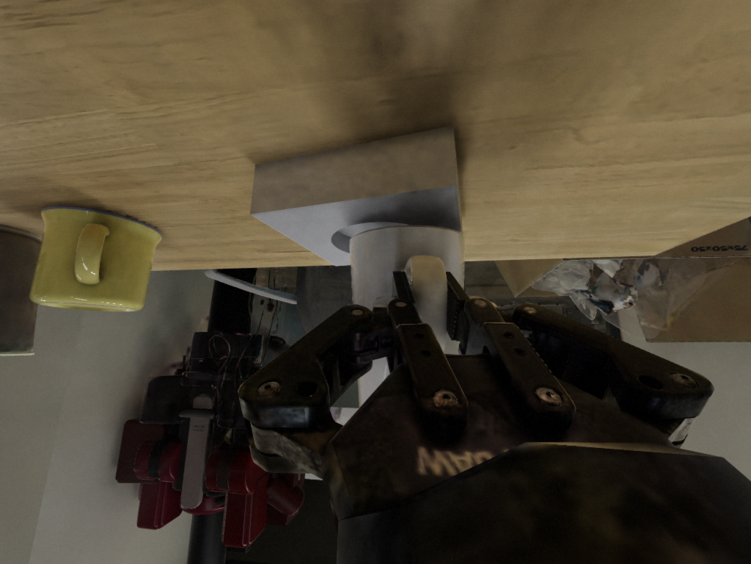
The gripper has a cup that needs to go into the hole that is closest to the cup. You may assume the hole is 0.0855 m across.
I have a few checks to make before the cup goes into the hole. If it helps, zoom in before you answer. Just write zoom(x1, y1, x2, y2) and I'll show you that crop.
zoom(240, 100, 550, 410)
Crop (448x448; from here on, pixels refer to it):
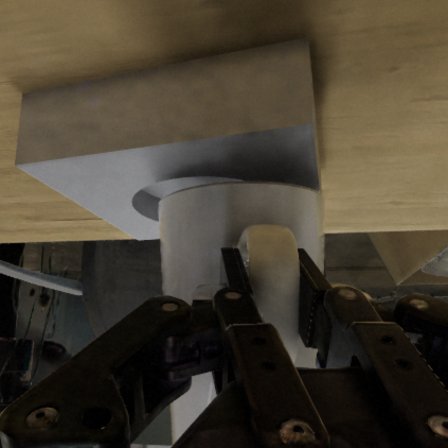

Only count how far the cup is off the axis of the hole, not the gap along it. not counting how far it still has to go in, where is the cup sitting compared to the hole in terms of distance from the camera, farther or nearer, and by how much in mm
nearer, 27.3 mm

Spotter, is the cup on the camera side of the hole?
Yes

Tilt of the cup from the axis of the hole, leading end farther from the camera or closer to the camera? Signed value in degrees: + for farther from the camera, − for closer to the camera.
-6

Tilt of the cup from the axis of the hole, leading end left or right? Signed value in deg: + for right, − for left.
-1
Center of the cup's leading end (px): (240, 204)
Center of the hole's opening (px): (205, 206)
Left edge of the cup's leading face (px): (158, 206)
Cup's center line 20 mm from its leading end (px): (240, 243)
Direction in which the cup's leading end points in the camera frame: [-0.01, -0.99, 0.11]
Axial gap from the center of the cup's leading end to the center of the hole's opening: 8.8 mm
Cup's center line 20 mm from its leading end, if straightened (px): (240, 242)
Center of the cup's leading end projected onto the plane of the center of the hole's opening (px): (239, 188)
